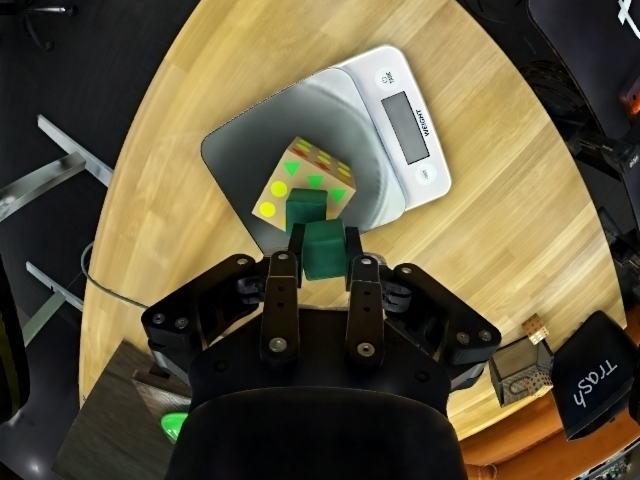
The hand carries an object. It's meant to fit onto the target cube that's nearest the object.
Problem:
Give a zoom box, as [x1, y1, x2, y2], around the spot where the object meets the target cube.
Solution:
[230, 150, 380, 300]
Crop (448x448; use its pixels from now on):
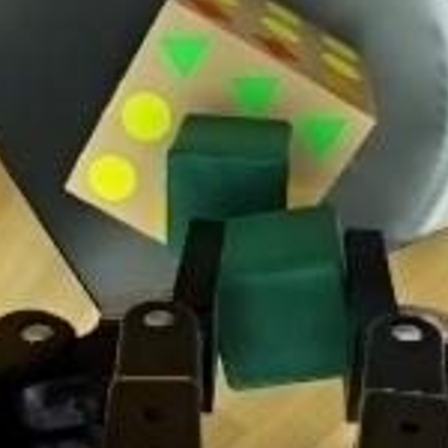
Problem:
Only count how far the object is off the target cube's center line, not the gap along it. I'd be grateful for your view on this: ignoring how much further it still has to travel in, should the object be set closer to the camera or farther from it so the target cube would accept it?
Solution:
closer
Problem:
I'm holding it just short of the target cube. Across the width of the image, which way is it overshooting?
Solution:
To the right.
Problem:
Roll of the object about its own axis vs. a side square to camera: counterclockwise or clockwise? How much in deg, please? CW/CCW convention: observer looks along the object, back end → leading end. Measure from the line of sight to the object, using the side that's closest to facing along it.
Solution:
11 deg counterclockwise
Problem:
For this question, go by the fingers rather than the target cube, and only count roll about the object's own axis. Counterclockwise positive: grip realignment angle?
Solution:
-14°
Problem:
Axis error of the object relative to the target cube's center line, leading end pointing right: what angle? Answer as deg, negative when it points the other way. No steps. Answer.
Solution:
-2
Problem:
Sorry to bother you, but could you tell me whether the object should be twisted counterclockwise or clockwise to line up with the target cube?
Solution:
Clockwise
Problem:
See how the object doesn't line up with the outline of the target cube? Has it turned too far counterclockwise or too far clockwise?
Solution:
counterclockwise
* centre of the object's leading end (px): (283, 263)
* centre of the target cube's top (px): (224, 212)
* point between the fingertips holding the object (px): (283, 267)
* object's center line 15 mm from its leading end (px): (283, 301)
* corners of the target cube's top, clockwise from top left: (165, 152), (288, 161), (280, 268), (165, 259)
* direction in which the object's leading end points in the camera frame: [0.02, -0.50, 0.87]
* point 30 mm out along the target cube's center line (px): (207, 284)
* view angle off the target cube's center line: 26 deg
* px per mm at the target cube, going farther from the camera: 4.2
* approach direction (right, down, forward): [0.06, -0.49, 0.87]
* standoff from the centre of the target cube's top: 7 mm
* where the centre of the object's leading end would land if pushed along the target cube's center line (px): (285, 247)
